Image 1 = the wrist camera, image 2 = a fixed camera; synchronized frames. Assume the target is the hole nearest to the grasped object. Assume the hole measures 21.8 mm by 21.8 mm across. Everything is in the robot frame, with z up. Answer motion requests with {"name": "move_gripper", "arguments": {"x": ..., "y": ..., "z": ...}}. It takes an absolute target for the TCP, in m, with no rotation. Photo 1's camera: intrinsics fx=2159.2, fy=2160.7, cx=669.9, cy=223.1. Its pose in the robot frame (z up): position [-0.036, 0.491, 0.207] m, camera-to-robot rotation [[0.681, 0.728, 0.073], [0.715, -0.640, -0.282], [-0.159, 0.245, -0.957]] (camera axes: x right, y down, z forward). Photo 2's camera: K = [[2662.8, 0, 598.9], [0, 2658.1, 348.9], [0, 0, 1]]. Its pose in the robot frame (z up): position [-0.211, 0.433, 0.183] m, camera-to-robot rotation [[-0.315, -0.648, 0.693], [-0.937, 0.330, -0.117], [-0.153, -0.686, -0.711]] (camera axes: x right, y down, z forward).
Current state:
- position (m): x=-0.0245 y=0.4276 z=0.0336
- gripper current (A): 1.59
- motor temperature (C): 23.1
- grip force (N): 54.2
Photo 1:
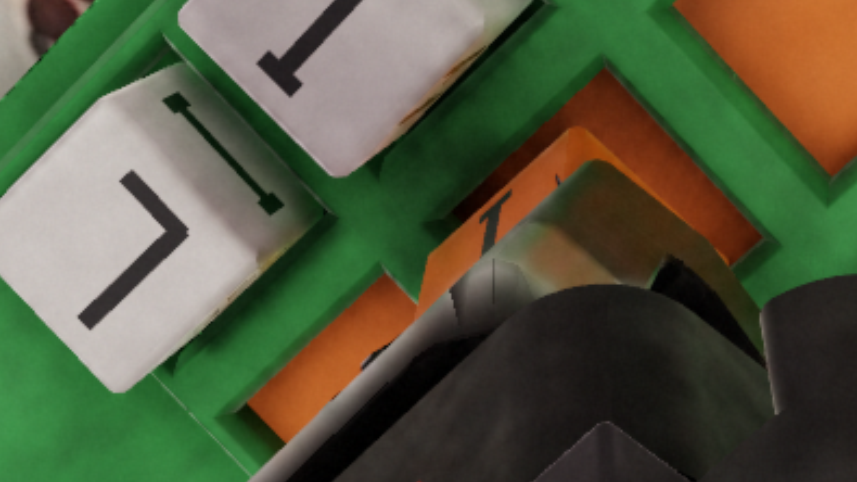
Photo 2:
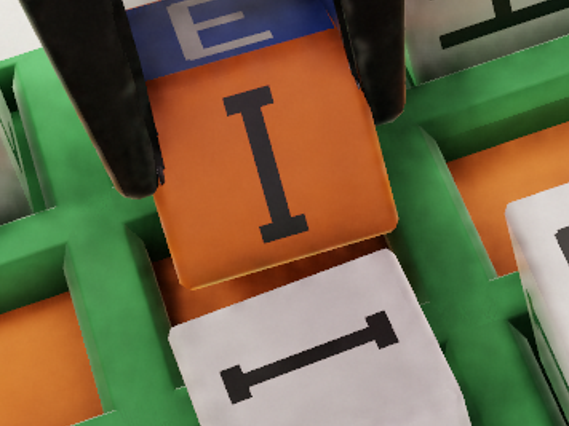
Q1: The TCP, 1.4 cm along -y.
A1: {"name": "move_gripper", "arguments": {"x": -0.0245, "y": 0.4136, "z": 0.0336}}
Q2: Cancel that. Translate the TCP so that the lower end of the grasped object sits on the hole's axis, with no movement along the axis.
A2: {"name": "move_gripper", "arguments": {"x": -0.0247, "y": 0.4291, "z": 0.0336}}
